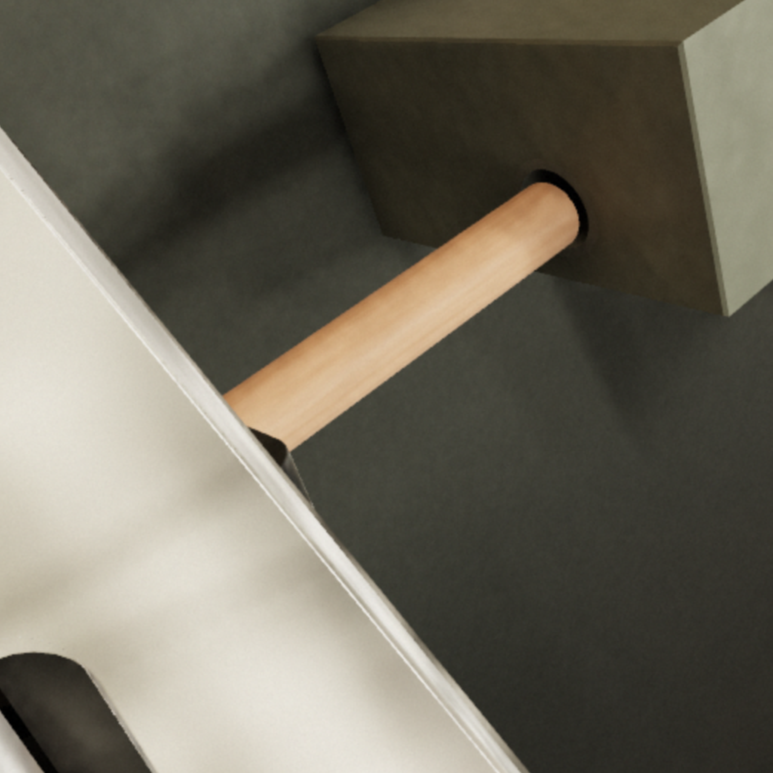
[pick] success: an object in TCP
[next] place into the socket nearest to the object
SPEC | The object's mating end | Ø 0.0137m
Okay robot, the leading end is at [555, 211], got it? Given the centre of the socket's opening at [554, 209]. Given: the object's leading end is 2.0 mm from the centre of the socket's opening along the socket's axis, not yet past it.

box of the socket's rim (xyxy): [521, 169, 588, 248]
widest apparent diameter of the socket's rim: 88 px
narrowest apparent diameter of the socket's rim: 54 px
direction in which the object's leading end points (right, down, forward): [0.71, -0.53, 0.47]
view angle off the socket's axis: 53°
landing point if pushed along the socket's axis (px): [561, 206]
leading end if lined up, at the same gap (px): [547, 214]
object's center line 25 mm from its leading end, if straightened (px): [465, 275]

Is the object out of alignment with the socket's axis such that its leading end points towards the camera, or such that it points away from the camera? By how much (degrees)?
3° away

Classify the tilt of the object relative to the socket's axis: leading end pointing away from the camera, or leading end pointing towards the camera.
away

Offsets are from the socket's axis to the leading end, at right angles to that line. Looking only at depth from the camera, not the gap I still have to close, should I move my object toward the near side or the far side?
Toward the far side.
